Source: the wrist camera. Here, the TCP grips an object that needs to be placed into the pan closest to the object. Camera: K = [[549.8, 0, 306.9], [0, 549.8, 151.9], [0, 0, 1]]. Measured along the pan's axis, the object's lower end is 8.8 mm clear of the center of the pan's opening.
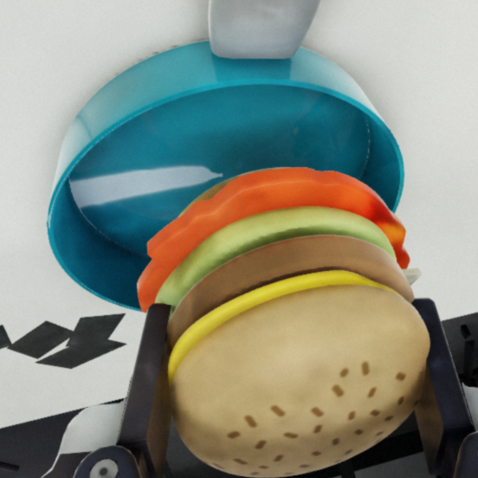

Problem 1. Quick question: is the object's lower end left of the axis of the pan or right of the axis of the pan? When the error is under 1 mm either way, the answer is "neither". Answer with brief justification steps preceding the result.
Leading end at (263, 235), pan at (239, 221)
Gap along the axis ≈ 8.8 mm
Pushed straight in, it lands at (257, 214)
Its miss has a component of 19.4 px right
Scale that way ≈ 3.09 px/mm
Offset = 19.4 / 3.09 = 6.3 mm
So: Right
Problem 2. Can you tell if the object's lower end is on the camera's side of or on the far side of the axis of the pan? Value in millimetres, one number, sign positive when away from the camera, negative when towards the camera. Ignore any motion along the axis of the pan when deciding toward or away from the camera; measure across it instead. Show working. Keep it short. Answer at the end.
Leading end at (263, 235), pan at (239, 221)
Gap along the axis ≈ 8.8 mm
Pushed straight in, it lands at (257, 214)
Its miss has a component of 2.6 px towards the camera
Scale that way ≈ 1.88 px/mm
Offset = 2.6 / 1.88 = 1.4 mm
So: -1.4
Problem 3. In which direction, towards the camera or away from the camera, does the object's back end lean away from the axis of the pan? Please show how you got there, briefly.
Leading end at (263, 235)
50 mm back along its center line: (304, 383)
If it were straight, that would be at (302, 391)
The difference has a component of 6.5 px towards the camera
At about 1.5 px/mm, that's 6.5 / 1.5 = 4.3 mm
Its back end leans asin(4.3 / 50) = 5° that way, so its leading end points away from the camera
So: Towards
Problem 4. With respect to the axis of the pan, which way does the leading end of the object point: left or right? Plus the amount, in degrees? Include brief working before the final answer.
Leading end at (263, 235)
50 mm back along its center line: (304, 383)
If it were straight, that would be at (302, 391)
The difference has a component of 3.3 px right
At about 4.0 px/mm, that's 3.3 / 4.0 = 0.8 mm
Its back end leans asin(0.8 / 50) = 1° that way, so its leading end points left
So: 1° left
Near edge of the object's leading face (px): (248, 167)
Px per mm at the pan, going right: 3.1
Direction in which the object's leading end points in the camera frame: [-0.26, -0.63, 0.73]
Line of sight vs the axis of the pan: 52°
